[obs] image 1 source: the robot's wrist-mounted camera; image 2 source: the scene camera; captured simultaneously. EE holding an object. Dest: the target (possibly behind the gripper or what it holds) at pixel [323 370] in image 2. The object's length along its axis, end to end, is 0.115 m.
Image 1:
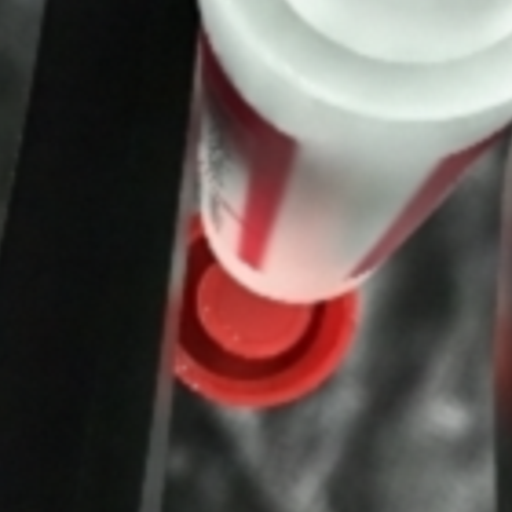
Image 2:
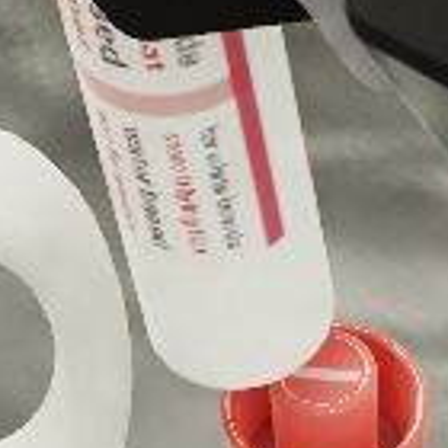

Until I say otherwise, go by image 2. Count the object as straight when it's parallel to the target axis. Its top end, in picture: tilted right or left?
left
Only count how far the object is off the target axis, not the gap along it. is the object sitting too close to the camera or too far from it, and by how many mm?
too far from the camera, 5.7 mm
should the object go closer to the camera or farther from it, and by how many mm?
closer to the camera, 5.7 mm
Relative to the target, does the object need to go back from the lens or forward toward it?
Forward toward the lens, 5.7 mm.
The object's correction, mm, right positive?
6.9 mm
